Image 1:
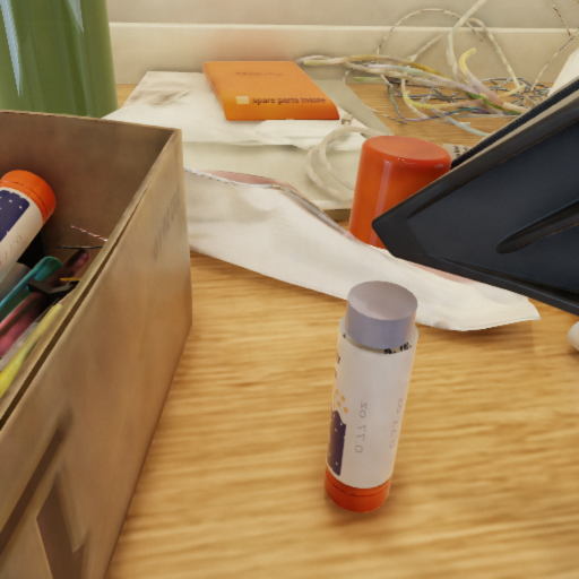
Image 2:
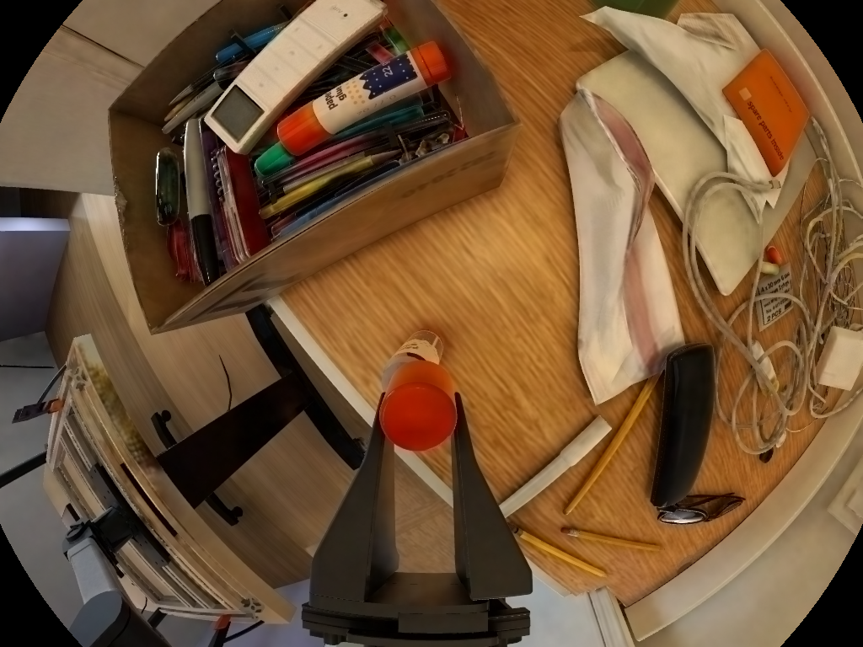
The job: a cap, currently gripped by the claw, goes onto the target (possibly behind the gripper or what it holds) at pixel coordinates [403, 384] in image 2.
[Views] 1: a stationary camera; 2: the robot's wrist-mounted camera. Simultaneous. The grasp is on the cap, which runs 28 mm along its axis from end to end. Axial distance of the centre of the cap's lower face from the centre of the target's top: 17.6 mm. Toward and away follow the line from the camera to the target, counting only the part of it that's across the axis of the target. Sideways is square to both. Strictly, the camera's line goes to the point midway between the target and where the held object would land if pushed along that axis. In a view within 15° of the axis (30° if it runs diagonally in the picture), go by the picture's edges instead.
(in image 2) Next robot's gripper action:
Swing the cap's rear end 5 degrees left, pivoting on its leading end. Move the cap 0.81 cm left and 0.73 cm away from the camera. Then guide it straight on.
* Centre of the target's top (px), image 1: (382, 299)
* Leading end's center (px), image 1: (391, 233)
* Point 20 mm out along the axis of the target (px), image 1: (391, 243)
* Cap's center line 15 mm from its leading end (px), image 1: (400, 187)
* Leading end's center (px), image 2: (421, 390)
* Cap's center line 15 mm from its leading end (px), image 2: (420, 405)
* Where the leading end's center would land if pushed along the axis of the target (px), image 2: (425, 377)
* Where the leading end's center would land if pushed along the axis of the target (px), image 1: (384, 281)
